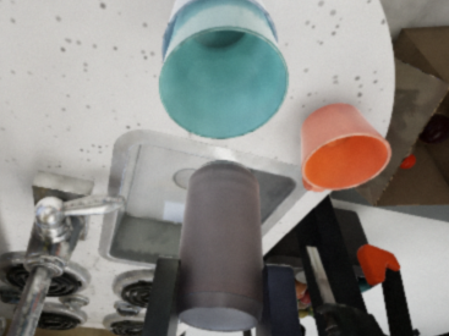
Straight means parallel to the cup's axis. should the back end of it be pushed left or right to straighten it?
right
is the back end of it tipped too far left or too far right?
left
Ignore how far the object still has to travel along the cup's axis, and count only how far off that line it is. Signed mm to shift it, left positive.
-1.7 mm
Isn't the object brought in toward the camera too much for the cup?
No
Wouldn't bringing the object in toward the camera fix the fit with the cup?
Yes
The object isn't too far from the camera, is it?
Yes, it is.
